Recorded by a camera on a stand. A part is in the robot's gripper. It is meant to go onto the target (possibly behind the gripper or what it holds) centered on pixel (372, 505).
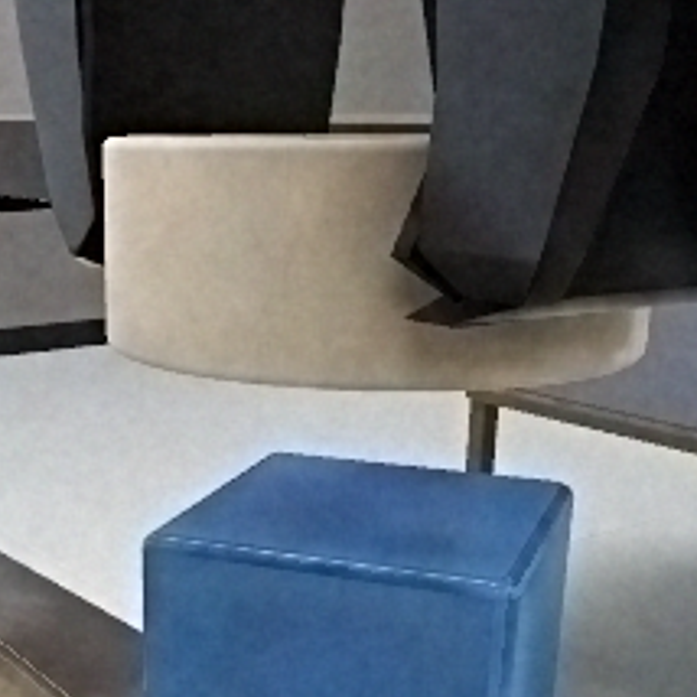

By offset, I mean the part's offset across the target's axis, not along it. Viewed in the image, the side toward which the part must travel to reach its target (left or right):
Right
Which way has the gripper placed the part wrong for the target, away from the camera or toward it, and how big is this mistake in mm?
Toward the camera, 3.1 mm.
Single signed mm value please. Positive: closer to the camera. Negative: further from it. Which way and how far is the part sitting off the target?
3.1
